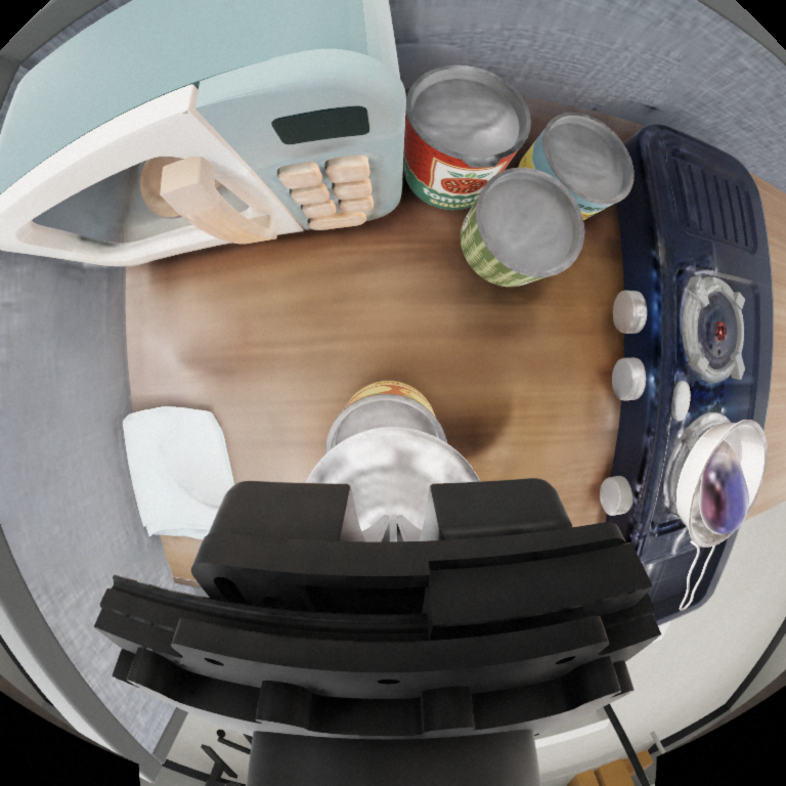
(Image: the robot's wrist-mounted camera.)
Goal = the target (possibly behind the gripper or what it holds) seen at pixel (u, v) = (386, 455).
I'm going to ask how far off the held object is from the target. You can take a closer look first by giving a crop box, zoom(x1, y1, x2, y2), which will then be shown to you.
zoom(180, 330, 500, 650)
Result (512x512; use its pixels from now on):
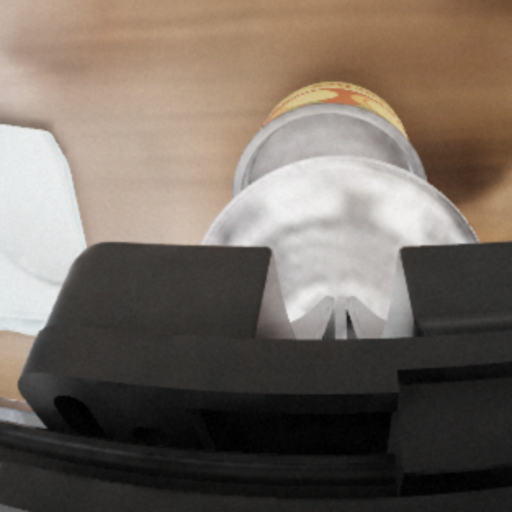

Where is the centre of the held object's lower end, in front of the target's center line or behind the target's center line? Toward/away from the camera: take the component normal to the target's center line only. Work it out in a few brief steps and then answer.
Leading end at [342, 309], target at [329, 200]
Gap along the axis ≈ 21.9 mm
Pushed straight on, it lands at [342, 277]
Its miss has a component of 75.9 px away from the viewer
Scale that way ≈ 2.7 px/mm
Offset = 75.9 / 2.7 = 28.1 mm
Final answer: behind

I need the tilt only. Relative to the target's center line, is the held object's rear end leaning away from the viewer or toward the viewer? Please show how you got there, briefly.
Leading end at [342, 309]
10 mm back along its center line: [342, 318]
If it were straight, that would be at [342, 326]
The difference has a component of 6.7 px toward the viewer
At about 2.83 px/mm, that's 6.7 / 2.83 = 2.4 mm
Its rear end leans asin(2.4 / 10) = 14° that way, so its leading end points away from the viewer
Final answer: toward
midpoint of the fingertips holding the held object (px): [339, 307]
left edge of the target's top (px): [230, 195]
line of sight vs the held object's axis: 17 deg
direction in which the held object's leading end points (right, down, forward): [-0.01, 0.07, 1.00]
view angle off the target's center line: 20 deg
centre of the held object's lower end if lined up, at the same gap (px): [327, 225]
